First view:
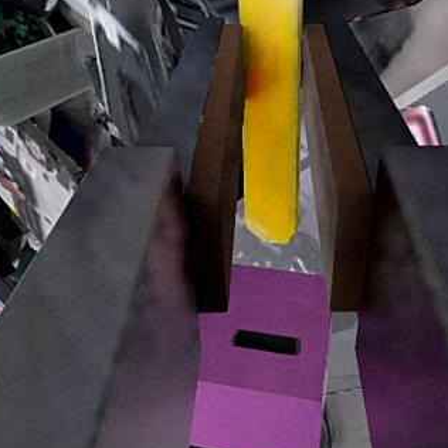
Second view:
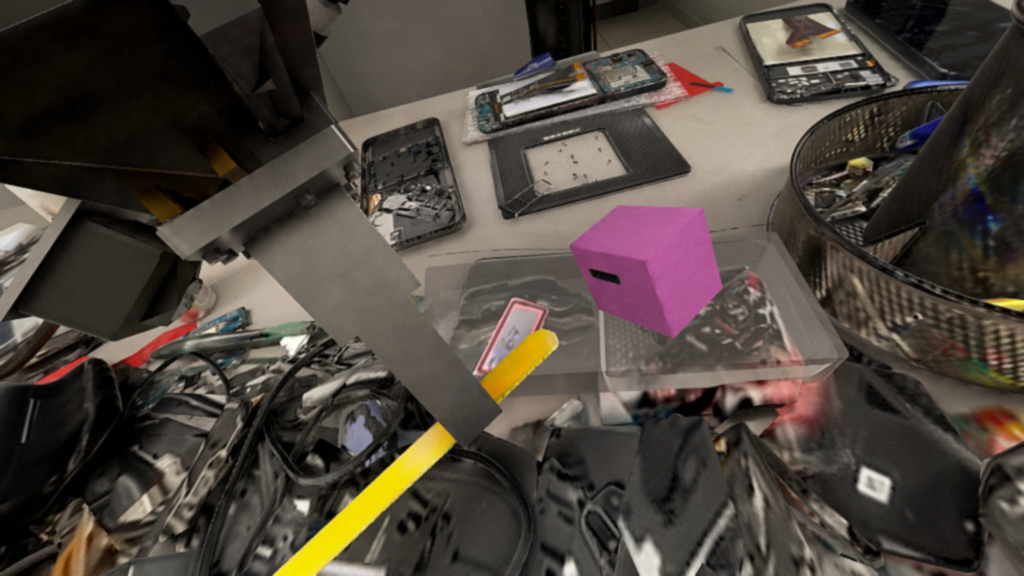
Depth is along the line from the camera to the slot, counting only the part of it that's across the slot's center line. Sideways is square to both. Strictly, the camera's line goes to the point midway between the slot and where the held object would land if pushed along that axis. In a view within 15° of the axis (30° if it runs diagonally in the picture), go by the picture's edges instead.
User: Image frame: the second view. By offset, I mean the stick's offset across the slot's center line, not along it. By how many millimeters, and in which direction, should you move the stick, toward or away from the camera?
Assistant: 3.0 mm toward the camera
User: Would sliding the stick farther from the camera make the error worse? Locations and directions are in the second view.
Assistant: Yes
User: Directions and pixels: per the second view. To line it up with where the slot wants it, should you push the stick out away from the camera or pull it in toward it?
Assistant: Pull in
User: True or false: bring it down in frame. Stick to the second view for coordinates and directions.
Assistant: False
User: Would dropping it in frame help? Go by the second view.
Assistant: No
